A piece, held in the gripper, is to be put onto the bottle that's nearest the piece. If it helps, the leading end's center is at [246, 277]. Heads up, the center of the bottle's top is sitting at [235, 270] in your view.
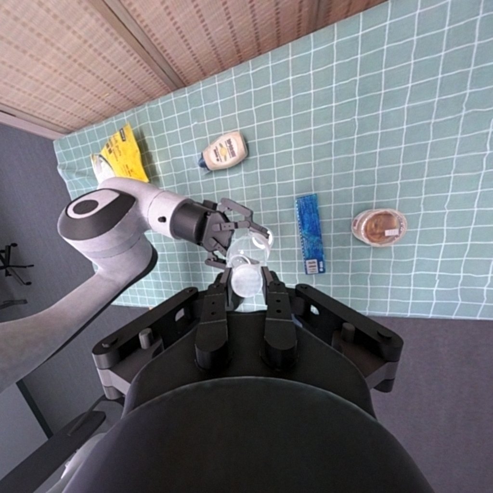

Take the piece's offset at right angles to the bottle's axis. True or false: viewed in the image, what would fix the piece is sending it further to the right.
False
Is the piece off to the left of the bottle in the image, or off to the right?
It's off to the right.
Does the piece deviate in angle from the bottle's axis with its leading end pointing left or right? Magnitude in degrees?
15° left
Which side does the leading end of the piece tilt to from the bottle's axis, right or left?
Left
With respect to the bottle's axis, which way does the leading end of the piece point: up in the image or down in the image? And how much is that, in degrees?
5° down
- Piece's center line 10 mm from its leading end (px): [246, 281]
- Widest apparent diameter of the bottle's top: 22 px
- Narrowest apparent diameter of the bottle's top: 19 px
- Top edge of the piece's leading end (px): [246, 263]
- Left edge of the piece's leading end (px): [231, 277]
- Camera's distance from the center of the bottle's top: 18.3 cm
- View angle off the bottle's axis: 29°
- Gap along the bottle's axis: 19 mm
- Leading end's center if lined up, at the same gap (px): [230, 277]
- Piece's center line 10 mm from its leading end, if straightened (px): [244, 282]
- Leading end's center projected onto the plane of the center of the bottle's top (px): [250, 270]
